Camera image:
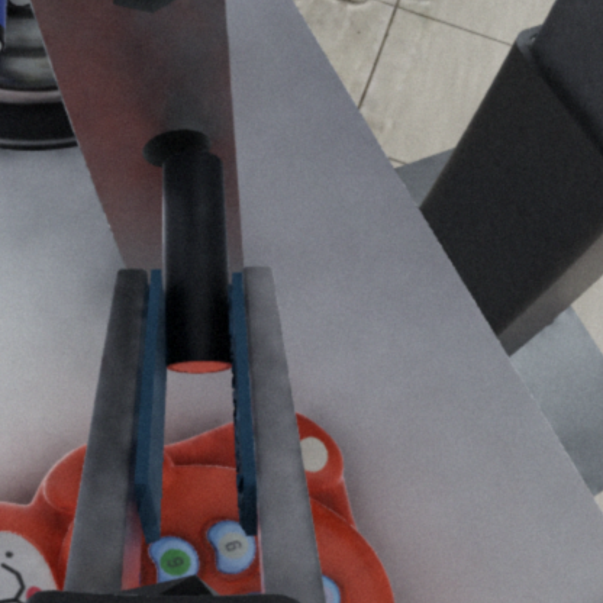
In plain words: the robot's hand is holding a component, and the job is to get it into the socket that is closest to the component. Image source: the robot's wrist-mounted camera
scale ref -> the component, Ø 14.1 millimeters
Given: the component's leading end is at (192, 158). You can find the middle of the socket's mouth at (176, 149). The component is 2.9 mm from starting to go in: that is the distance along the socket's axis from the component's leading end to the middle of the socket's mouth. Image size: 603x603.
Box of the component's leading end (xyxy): [164, 145, 221, 171]
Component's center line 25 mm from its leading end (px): (195, 256)
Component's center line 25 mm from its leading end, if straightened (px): (211, 251)
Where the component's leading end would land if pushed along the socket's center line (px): (190, 148)
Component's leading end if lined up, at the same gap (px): (178, 159)
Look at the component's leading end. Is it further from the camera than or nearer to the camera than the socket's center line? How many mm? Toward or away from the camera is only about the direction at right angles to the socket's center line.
0.7 mm further
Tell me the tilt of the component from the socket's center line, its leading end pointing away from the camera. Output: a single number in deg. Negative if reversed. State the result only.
-4
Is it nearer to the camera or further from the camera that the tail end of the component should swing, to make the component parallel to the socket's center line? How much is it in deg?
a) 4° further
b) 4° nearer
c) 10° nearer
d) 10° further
b
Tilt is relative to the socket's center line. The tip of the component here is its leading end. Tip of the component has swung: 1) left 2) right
2
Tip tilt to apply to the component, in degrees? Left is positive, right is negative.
+8°
